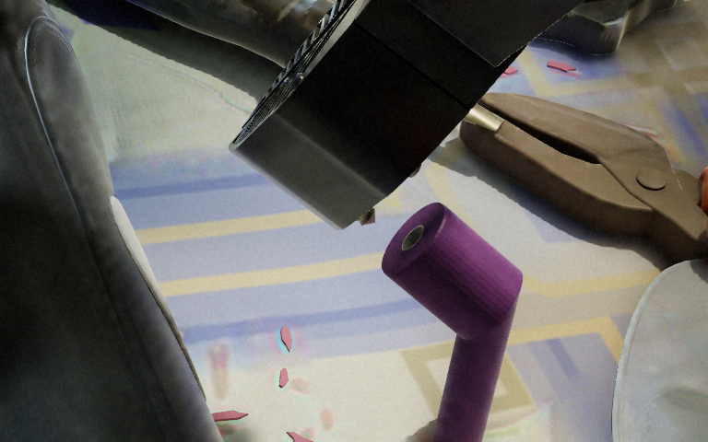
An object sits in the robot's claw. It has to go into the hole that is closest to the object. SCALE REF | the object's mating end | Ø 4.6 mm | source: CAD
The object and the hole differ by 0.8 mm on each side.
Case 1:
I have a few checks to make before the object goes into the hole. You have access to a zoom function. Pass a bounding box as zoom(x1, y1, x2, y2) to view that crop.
zoom(340, 190, 440, 290)
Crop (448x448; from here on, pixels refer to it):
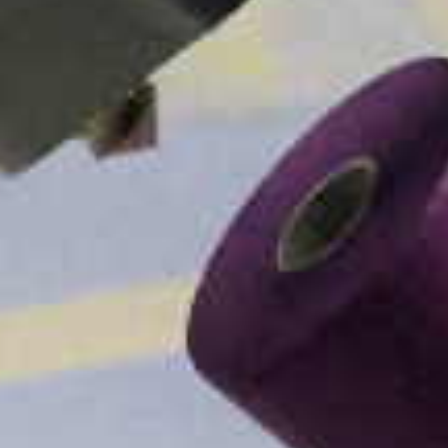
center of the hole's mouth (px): (326, 215)
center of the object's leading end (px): (158, 147)
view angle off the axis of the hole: 69°
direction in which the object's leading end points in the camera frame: [0.78, 0.59, 0.22]

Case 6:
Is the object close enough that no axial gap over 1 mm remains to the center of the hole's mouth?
no
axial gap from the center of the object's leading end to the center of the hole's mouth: 8.1 mm
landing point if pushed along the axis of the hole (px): (282, 250)

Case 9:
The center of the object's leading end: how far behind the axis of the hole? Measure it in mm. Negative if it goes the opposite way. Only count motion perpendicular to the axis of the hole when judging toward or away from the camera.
1.4

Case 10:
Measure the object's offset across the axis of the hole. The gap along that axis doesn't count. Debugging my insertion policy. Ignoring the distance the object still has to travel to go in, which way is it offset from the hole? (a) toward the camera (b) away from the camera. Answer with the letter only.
b

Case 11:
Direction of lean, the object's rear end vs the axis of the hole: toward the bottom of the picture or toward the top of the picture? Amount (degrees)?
down, 3°

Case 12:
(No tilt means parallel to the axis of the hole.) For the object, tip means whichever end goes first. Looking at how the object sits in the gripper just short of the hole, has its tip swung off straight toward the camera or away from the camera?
Its tip has swung 7° toward the camera.

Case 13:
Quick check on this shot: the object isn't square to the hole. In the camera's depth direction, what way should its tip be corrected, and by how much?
Away from the camera, 7°
